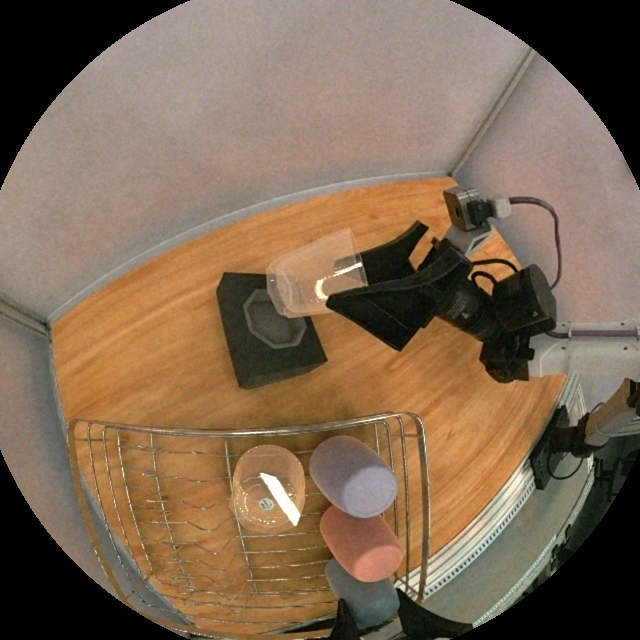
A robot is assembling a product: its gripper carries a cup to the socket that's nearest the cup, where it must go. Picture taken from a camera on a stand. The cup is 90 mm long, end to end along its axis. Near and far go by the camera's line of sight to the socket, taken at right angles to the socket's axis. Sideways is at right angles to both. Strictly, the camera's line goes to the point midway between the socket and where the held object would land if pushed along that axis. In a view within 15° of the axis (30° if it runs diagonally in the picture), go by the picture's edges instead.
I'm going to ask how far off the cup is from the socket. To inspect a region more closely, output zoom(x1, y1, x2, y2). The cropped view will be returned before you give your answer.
zoom(170, 160, 390, 380)
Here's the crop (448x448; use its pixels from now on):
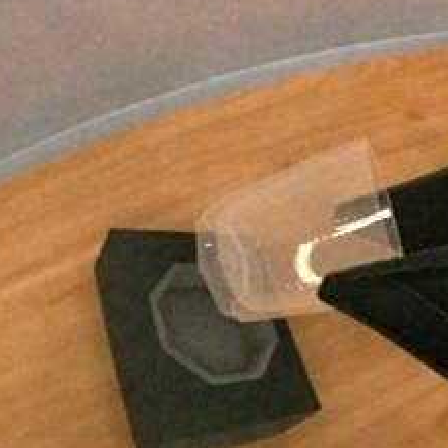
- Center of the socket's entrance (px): [216, 319]
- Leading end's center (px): [225, 262]
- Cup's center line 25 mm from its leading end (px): [267, 250]
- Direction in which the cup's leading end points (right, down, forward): [-0.93, 0.21, 0.29]
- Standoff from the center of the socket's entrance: 25.0 mm
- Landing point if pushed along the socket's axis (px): [206, 287]
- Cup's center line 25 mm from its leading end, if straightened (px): [248, 234]
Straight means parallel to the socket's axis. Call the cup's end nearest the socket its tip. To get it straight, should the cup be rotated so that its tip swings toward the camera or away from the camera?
Away from the camera
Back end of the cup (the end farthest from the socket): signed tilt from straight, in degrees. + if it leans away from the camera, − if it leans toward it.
16°
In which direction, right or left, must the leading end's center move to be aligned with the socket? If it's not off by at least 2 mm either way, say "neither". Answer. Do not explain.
Right
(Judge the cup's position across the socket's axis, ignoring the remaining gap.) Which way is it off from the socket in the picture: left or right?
Left
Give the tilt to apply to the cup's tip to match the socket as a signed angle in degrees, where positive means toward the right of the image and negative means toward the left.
+31°
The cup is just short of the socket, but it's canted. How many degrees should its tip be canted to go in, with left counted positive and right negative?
-31°
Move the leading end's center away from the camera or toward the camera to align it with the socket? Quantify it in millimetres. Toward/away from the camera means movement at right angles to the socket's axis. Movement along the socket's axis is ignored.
13.6 mm toward
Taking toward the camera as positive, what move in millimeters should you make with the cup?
13.6 mm
